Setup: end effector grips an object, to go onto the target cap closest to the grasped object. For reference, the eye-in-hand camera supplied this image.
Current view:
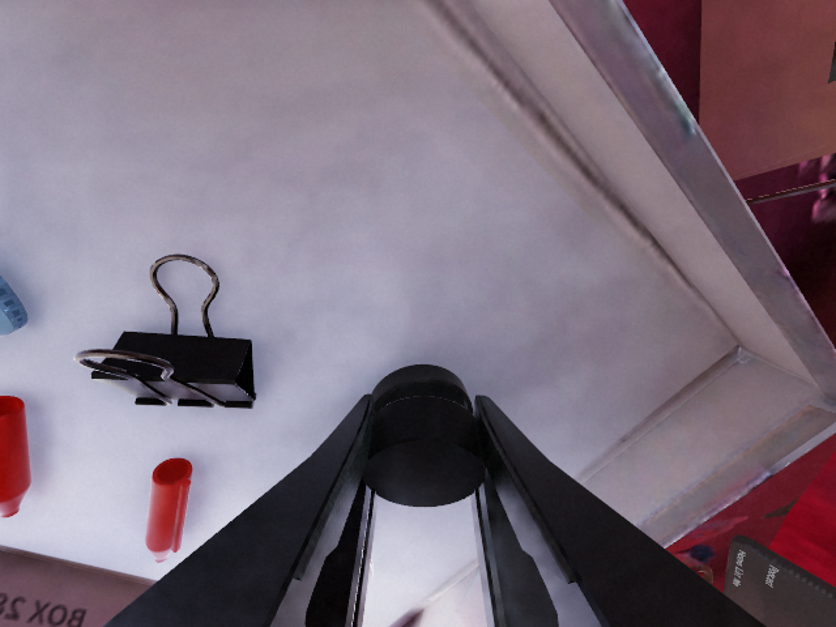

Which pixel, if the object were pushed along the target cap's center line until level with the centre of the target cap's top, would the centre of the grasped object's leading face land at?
(421, 423)
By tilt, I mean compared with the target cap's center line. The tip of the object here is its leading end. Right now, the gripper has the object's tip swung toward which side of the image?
Right
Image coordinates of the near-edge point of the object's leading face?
(415, 395)
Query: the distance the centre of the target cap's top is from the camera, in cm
10.3 cm
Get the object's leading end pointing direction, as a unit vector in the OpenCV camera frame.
[0.00, -0.56, 0.83]
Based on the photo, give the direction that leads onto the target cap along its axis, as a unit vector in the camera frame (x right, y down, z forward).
[-0.12, -0.43, 0.90]
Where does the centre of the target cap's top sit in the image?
(421, 422)
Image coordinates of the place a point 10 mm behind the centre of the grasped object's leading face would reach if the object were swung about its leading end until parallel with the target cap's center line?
(428, 462)
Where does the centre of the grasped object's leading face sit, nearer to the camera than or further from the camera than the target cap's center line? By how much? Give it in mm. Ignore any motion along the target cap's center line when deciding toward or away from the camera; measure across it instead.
0.3 mm further
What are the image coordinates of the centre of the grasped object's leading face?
(423, 432)
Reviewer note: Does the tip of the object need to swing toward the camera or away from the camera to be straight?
The tip needs to swing 8° away from the camera.
